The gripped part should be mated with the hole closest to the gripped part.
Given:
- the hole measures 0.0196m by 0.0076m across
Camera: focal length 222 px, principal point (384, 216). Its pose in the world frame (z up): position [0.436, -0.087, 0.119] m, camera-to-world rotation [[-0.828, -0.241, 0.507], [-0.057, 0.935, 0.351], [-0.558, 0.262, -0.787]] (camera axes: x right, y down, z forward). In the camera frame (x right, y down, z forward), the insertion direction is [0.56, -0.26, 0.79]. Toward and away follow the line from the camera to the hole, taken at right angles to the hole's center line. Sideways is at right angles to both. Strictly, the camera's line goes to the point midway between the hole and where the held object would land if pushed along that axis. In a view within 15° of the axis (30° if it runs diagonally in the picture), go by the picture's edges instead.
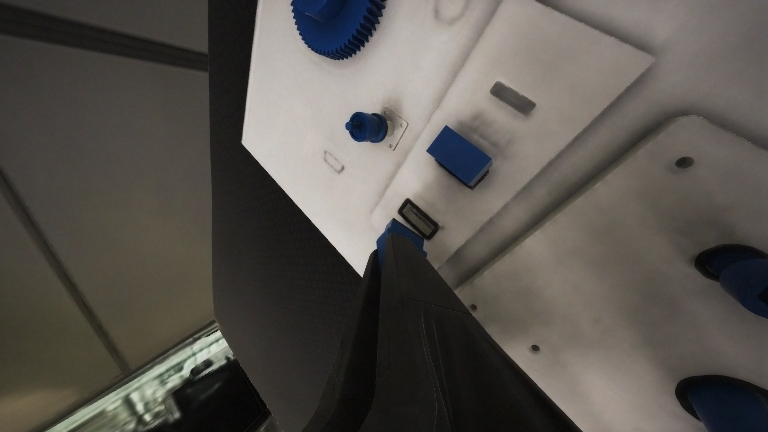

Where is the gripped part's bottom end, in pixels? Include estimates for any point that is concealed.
(405, 232)

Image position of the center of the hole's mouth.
(417, 219)

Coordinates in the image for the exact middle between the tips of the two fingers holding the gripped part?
(391, 247)

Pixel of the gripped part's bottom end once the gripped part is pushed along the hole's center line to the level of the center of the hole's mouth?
(419, 222)

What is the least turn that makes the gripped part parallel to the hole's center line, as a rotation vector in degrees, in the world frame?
[15, 21, 0]

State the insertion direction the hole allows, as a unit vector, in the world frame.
[0.00, 0.00, -1.00]

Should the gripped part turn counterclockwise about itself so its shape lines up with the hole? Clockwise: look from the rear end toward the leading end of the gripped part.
yes

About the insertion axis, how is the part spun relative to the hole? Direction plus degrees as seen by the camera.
CW 6°

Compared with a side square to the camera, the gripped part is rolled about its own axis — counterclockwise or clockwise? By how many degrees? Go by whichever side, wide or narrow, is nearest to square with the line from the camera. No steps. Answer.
26° clockwise

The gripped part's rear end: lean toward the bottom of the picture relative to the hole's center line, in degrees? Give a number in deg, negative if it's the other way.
+26

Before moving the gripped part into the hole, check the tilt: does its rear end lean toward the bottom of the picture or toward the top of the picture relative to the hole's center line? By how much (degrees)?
26° down

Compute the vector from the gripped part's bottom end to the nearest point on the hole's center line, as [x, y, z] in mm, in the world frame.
[1.2, -1.5, 0.0]

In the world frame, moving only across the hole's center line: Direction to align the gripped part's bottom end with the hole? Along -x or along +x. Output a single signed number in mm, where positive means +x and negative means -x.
+1

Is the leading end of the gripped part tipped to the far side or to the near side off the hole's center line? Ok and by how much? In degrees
5° to the far side

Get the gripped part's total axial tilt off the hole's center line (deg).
26
